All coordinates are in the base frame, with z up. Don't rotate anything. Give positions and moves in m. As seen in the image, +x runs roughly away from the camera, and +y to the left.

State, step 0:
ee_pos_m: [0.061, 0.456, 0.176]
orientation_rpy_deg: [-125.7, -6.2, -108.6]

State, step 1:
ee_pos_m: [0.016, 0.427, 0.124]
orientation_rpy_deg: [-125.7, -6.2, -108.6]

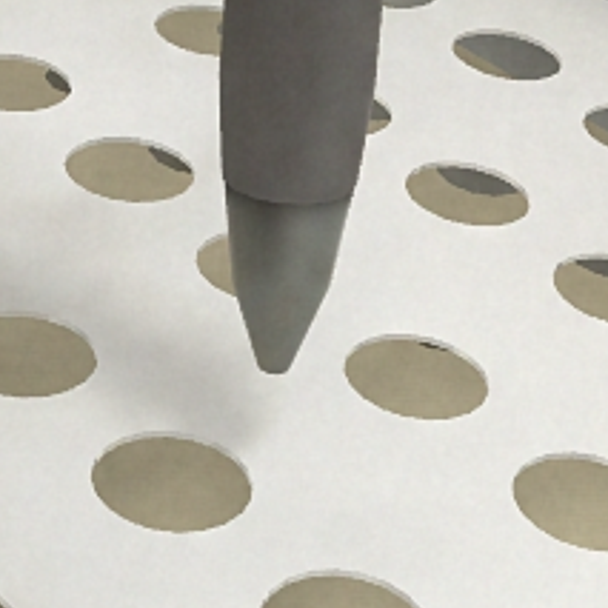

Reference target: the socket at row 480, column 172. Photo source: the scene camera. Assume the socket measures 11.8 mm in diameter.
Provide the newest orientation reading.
[-125.7, -6.2, -108.6]
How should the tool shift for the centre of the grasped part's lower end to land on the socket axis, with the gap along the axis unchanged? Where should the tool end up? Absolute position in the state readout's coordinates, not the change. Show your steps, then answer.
Now at [0.016, 0.427, 0.124]
Move by [-0.004, 0.006, 0.000]
x: 0.016 - 0.004 = 0.012
y: 0.427 + 0.006 = 0.433
z: 0.124 + 0.000 = 0.124
Answer: [0.012, 0.433, 0.124]
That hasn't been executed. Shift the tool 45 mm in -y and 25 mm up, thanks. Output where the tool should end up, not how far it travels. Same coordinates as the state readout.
[0.016, 0.382, 0.149]
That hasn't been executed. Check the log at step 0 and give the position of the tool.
[0.061, 0.456, 0.176]
